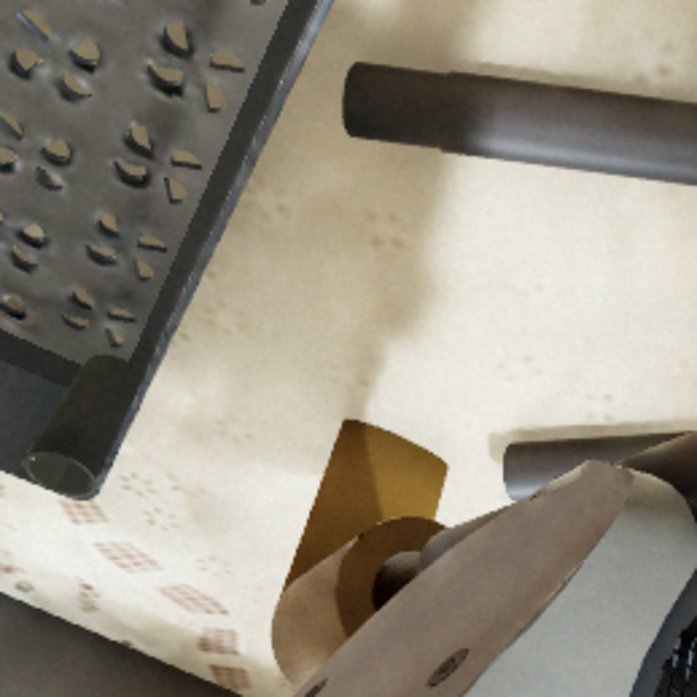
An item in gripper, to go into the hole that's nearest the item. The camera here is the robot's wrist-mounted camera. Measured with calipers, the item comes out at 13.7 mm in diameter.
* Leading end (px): (457, 571)
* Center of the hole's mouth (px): (415, 595)
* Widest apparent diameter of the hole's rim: 89 px
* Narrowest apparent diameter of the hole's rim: 84 px
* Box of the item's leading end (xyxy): [416, 528, 497, 616]
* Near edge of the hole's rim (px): (376, 614)
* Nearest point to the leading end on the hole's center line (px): (466, 570)
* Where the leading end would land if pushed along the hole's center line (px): (406, 596)
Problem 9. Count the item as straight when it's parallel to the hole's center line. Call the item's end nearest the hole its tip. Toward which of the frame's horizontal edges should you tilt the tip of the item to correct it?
Toward the bottom edge
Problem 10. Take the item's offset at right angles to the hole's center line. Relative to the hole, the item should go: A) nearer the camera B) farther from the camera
B
